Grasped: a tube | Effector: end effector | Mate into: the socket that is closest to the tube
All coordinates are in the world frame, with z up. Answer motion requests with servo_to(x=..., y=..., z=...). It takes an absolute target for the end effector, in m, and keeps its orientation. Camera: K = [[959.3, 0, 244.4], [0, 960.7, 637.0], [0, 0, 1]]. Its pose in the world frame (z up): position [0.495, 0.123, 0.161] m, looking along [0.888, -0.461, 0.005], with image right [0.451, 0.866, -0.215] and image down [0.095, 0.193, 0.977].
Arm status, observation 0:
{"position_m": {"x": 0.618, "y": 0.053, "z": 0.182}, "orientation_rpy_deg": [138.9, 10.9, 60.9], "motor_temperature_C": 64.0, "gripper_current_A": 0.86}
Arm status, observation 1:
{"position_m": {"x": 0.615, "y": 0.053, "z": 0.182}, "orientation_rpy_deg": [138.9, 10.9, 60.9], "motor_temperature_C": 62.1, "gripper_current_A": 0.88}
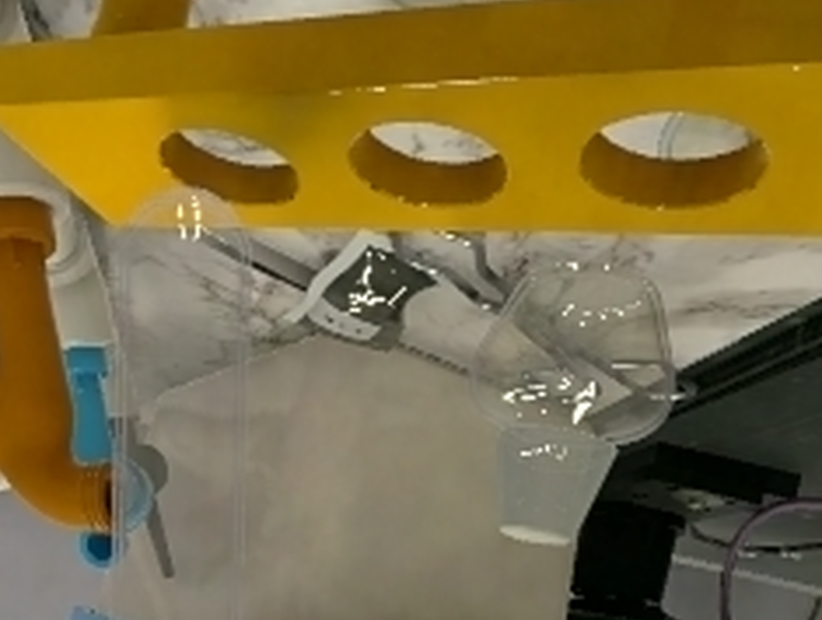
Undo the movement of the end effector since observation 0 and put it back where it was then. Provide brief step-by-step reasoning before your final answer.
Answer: Now at {"x": 0.615, "y": 0.053, "z": 0.182}
Move by {"x": 0.003, "y": 0.000, "z": 0.000}
x: 0.615 + 0.003 = 0.618
y: 0.053 + 0.000 = 0.053
z: 0.182 + 0.000 = 0.182
=> servo_to(x=0.618, y=0.053, z=0.182)
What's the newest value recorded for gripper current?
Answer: 0.88 A
